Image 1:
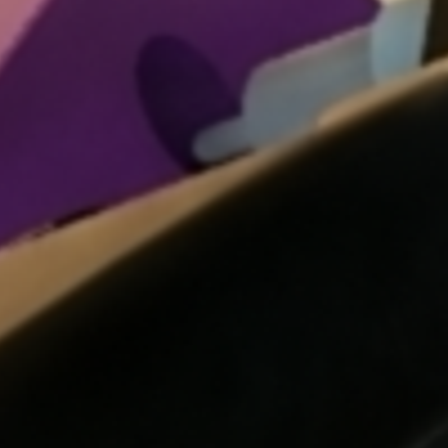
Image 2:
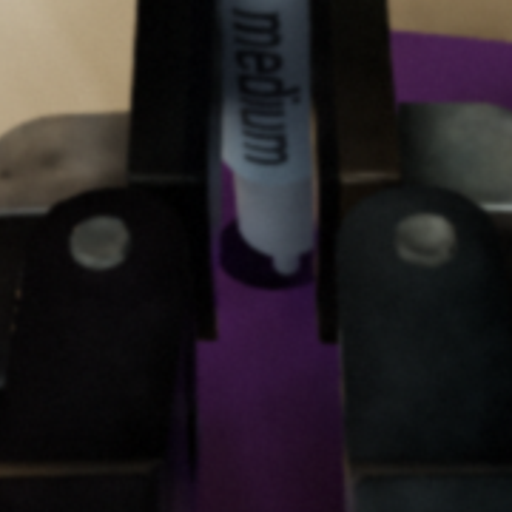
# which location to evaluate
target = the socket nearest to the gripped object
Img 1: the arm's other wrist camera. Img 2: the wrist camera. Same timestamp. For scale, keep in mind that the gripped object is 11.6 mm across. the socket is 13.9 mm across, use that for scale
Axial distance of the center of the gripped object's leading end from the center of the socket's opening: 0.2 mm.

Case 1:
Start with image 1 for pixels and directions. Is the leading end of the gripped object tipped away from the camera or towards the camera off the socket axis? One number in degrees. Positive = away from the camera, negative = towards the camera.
11

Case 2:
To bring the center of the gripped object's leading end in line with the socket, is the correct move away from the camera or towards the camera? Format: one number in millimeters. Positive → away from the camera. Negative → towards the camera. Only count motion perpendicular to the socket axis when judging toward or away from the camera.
2.9
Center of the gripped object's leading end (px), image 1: [197, 149]
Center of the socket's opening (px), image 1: [193, 110]
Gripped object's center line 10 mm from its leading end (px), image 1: [292, 116]
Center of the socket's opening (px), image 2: [280, 246]
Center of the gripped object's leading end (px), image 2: [287, 269]
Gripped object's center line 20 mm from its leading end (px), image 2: [279, 152]
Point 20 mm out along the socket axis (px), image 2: [264, 95]
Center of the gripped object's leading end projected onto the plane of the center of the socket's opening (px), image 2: [287, 270]
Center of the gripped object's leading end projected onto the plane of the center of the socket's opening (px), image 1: [195, 151]
